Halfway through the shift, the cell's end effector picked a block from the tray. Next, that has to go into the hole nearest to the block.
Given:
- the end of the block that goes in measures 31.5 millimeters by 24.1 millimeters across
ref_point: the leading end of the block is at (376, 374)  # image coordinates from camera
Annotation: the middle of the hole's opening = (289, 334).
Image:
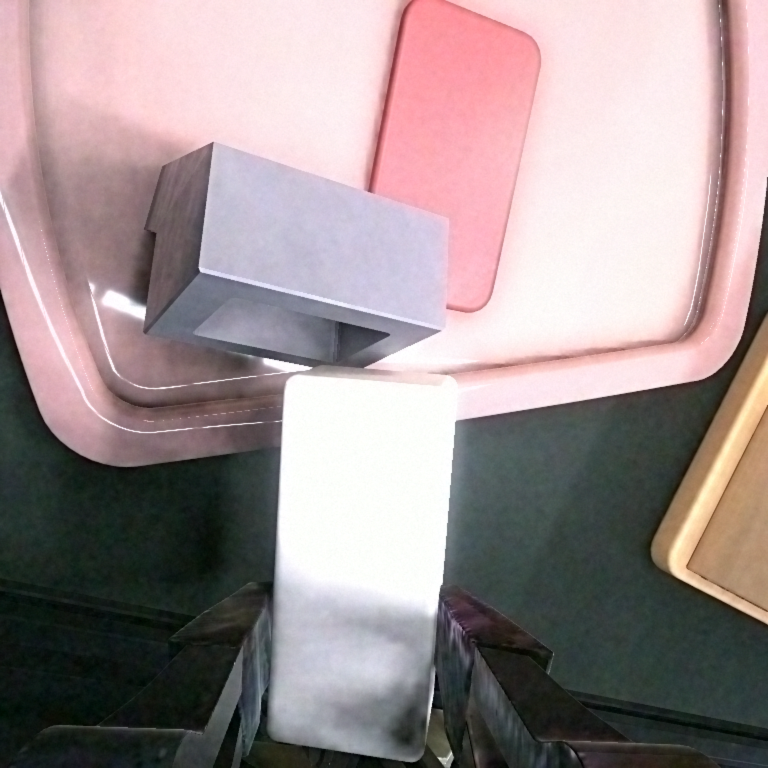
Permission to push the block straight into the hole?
Not yet. Tilt the block's tail end 21.9 degrees toward the camera, pivoting on its leading end. Twist it 37.0 degrees clockwise, as seen from its tail end. Shift the block 17 mm left and 2 mm toward the camera. Then push it straight in.
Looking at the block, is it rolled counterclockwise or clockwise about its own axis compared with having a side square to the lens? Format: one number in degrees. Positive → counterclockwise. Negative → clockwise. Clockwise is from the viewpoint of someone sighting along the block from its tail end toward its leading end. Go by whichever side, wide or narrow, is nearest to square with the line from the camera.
+8.8
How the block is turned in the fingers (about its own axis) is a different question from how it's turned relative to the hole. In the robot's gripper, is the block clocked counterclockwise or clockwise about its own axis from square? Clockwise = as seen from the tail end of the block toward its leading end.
Counterclockwise
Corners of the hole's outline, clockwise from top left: (190, 334), (231, 296), (393, 334), (336, 363)
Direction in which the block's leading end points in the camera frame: [0.07, -0.99, -0.12]
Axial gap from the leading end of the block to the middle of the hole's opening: 6 mm
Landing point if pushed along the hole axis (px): (378, 343)
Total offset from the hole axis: 18 mm
